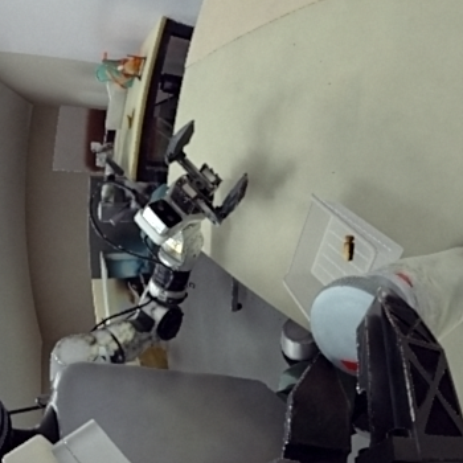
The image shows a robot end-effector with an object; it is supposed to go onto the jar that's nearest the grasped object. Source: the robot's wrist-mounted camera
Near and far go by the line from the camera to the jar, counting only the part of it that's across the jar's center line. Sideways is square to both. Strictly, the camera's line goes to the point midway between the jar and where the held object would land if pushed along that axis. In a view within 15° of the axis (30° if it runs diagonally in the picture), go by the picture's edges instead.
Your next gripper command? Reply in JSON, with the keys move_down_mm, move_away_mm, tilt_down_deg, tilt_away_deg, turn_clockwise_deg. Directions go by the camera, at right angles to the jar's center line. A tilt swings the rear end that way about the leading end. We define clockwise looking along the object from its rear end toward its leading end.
{"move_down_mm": -1.1, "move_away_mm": -2.0, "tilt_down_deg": -15, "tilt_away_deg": 5, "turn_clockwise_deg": 0}

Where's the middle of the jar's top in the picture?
(375, 318)

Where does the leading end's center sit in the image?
(363, 325)

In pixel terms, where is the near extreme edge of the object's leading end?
(406, 307)

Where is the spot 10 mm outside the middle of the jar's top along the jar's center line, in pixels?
(361, 323)

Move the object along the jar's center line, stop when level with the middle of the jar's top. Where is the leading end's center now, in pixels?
(373, 321)
